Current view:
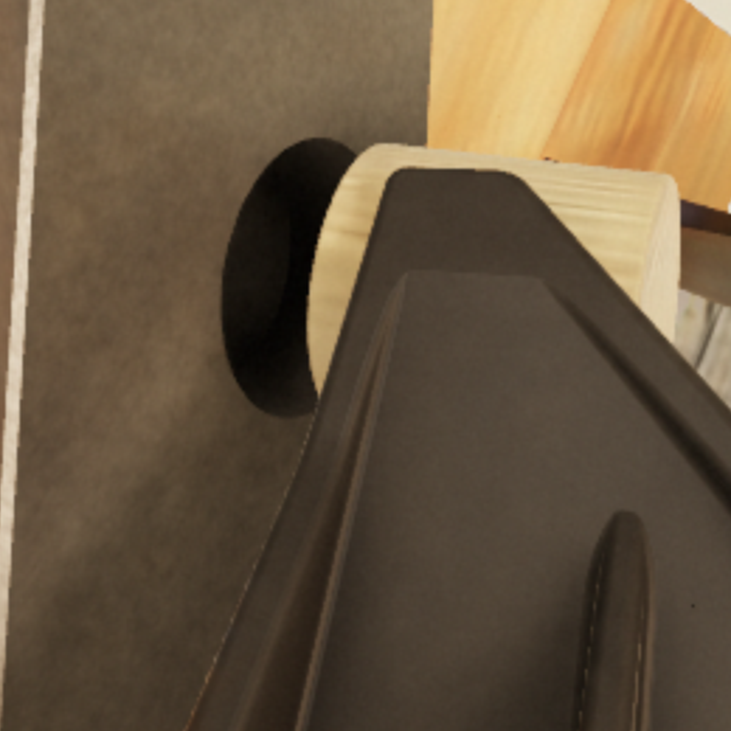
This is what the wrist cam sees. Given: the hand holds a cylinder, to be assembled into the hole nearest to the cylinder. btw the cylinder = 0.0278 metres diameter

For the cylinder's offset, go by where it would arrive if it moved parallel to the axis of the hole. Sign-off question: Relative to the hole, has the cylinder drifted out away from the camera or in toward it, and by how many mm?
Out away from the camera, 2 mm
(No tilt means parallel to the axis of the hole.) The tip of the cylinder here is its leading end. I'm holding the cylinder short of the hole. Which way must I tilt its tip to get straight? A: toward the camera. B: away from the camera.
B
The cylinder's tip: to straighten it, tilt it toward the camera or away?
Away, by 10°.
